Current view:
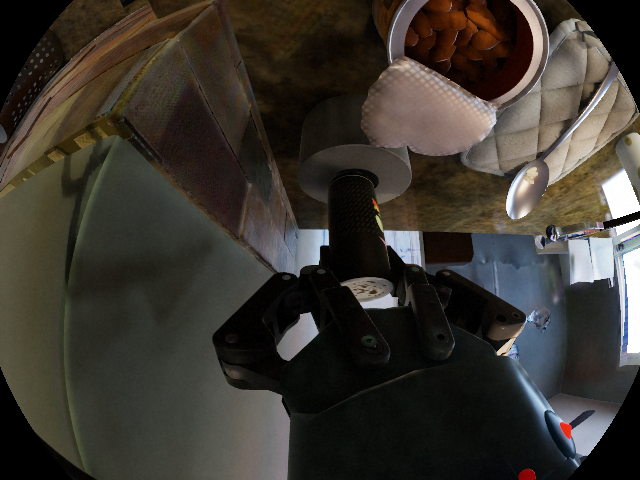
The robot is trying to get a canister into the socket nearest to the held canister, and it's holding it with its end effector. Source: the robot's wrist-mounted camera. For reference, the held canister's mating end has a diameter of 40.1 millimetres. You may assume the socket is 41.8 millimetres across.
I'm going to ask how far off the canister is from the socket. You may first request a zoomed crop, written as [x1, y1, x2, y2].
[250, 120, 440, 310]
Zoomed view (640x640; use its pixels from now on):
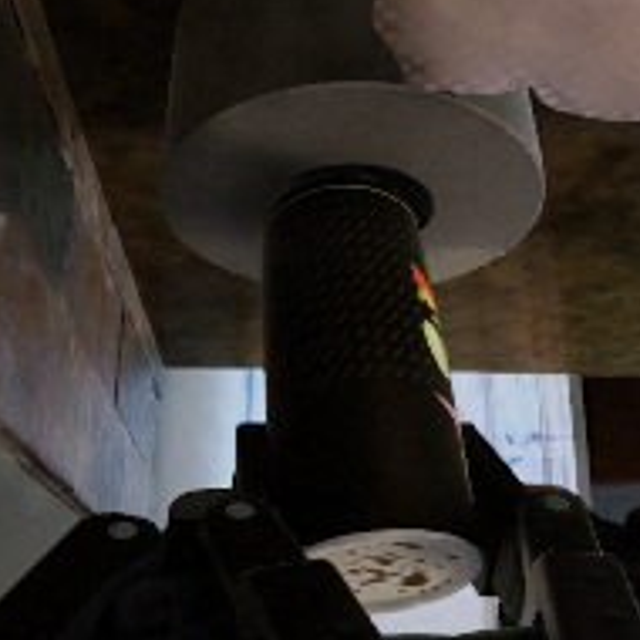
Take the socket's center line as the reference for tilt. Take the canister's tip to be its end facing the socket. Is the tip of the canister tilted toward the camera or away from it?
away
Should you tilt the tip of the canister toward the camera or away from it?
toward
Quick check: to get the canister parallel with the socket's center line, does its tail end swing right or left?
Left
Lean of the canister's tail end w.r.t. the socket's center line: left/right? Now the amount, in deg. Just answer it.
Right, 5°
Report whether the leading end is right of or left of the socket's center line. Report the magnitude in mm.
Left, 3.7 mm
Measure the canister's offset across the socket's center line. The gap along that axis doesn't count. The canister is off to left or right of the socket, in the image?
Left
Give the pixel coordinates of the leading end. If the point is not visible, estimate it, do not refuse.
(338, 233)
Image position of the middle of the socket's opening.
(352, 210)
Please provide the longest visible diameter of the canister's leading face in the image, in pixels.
157 px
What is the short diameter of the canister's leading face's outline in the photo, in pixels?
113 px
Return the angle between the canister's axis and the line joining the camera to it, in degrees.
44°
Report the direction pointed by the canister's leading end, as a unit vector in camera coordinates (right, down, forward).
[-0.02, -0.82, 0.57]
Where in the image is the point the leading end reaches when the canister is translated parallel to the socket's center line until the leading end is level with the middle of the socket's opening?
(337, 211)
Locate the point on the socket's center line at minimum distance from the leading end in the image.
(353, 232)
